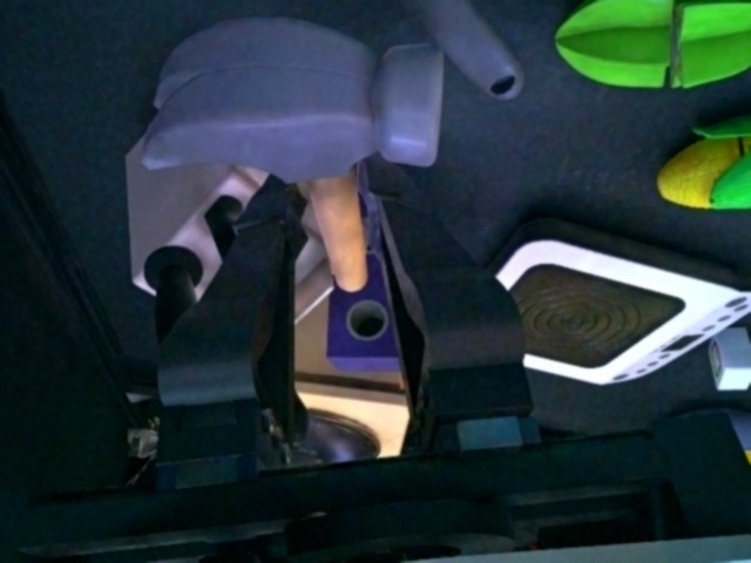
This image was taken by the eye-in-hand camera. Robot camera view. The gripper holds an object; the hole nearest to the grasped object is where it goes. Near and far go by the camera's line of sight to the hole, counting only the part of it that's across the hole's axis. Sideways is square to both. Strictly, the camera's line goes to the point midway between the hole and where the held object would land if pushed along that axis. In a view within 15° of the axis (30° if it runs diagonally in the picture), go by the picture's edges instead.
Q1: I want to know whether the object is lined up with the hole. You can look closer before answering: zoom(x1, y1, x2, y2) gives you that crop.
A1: zoom(290, 230, 440, 380)
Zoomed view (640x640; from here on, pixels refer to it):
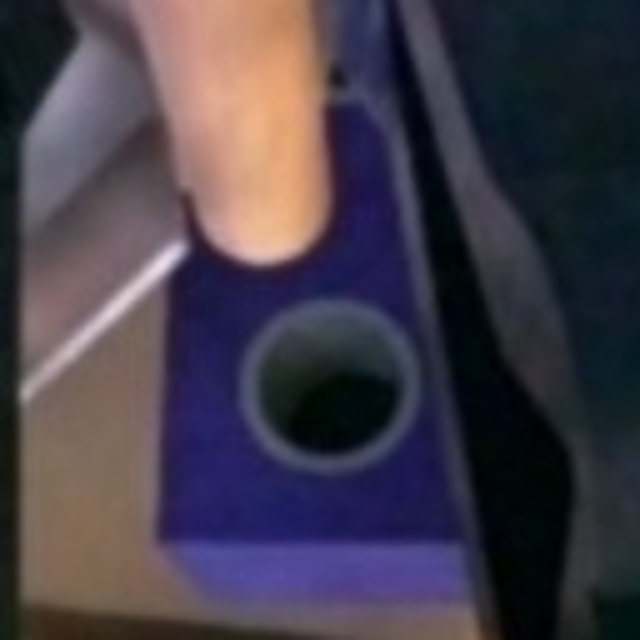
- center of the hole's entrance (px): (329, 384)
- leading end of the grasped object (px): (264, 200)
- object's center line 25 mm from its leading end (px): (245, 126)
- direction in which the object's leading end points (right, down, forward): [0.03, 0.28, 0.96]
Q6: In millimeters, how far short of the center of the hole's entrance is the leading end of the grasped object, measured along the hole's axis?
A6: Unclear when looking along the axis: roughly 50 to 83 mm. A look from the side would settle it.
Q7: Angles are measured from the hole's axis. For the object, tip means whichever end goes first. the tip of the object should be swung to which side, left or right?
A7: right
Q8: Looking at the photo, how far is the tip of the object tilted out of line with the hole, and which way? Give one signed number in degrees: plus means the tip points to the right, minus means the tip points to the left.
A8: -3°
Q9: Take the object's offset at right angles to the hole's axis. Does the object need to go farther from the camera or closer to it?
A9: Closer to the camera, by 6.8 mm.
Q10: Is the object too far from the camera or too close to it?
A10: Too far from the camera, by 6.8 mm.
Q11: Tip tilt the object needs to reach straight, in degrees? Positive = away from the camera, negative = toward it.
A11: -2°
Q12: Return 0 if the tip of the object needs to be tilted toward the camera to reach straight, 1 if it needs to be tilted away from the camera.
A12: 0
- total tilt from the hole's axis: 3°
